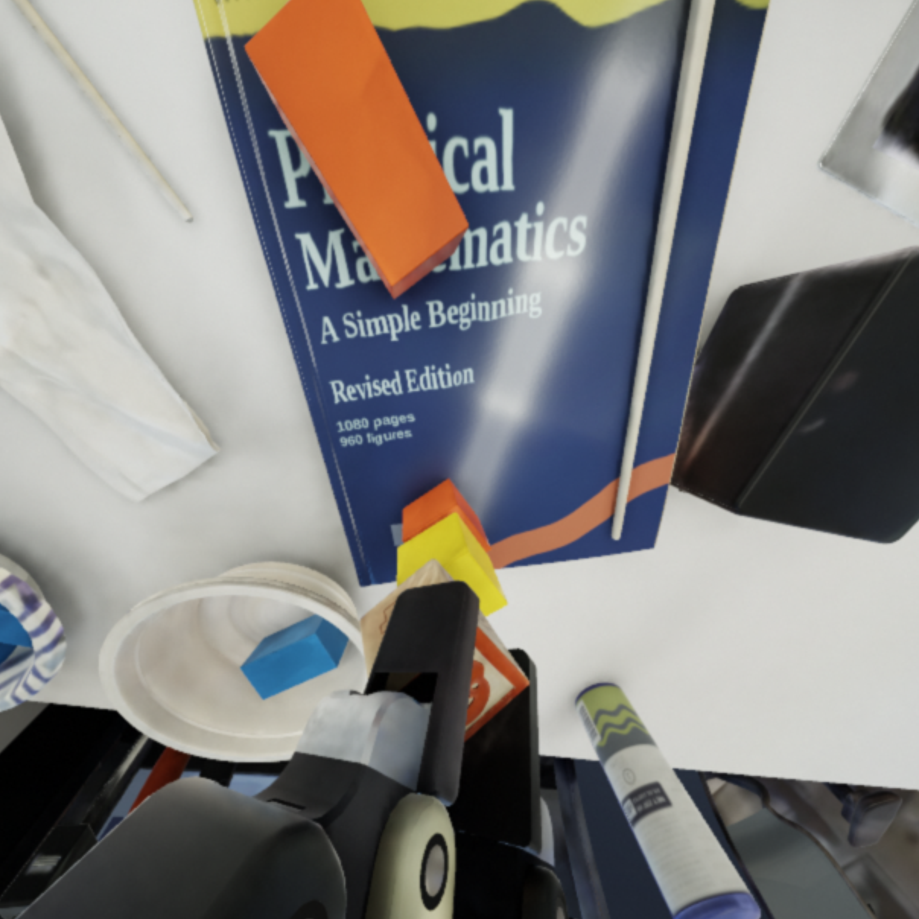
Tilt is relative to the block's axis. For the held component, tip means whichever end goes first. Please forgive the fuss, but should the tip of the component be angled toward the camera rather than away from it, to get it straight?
Yes
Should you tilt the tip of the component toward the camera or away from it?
toward
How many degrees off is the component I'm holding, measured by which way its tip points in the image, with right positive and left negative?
-14°
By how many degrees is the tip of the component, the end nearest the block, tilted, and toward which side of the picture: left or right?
14° to the left
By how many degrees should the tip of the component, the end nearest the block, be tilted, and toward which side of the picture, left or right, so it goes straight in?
14° to the right
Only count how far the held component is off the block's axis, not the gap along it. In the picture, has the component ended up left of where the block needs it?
Yes
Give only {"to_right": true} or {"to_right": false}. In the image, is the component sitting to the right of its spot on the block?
{"to_right": false}
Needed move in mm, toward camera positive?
-5.8 mm
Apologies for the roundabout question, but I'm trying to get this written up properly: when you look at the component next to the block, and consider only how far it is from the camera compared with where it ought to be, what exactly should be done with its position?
Move it farther from the camera
